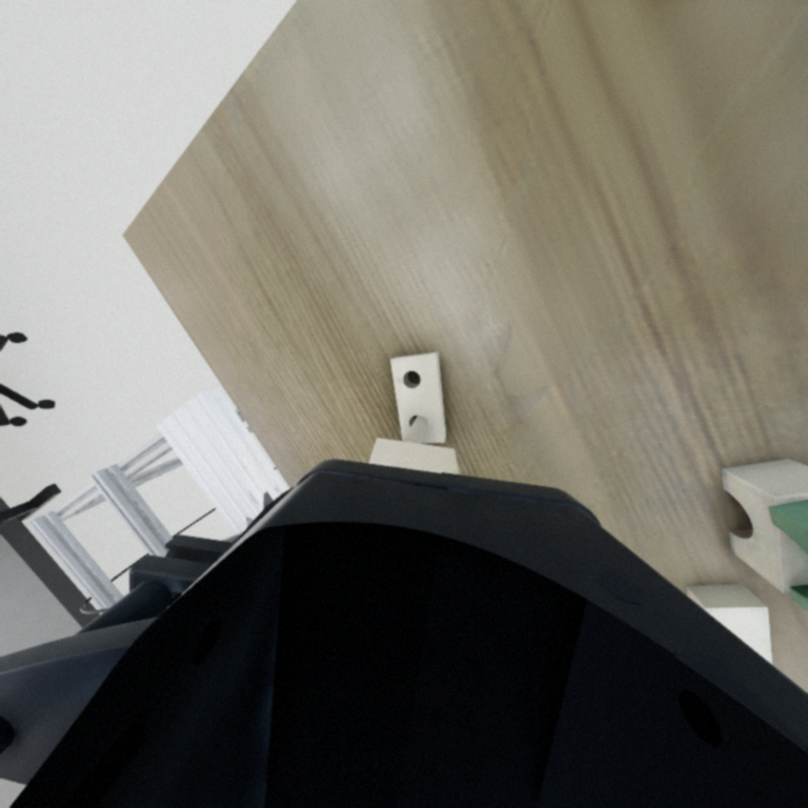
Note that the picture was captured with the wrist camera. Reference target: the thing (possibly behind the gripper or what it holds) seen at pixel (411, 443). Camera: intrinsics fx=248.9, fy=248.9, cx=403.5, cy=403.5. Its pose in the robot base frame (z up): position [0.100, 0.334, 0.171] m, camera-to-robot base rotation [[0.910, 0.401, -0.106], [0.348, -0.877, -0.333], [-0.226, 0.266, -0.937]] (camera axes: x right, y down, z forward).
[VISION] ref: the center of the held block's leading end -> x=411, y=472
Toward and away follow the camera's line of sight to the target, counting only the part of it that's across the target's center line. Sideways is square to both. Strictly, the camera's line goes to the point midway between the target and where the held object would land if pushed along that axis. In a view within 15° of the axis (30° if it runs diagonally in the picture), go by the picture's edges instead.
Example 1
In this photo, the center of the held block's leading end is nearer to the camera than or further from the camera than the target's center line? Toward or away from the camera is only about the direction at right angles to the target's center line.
Nearer

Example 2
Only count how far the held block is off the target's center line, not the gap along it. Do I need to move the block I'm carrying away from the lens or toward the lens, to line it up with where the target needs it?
I need to move it away from the lens.

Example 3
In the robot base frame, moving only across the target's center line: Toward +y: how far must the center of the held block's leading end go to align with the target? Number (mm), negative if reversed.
-6.5

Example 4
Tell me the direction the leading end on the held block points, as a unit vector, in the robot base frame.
[-0.19, 0.08, -0.98]

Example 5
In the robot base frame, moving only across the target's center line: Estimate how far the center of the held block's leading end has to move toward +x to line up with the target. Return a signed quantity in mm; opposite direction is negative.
-5.1

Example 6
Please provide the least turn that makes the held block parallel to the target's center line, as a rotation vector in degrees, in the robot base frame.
[-5, -11, 0]

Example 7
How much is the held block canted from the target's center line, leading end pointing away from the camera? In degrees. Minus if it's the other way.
-4.8

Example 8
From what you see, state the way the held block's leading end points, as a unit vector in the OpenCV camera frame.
[0.07, -0.41, 0.91]

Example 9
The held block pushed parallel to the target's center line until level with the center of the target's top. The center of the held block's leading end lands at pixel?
x=424, y=437
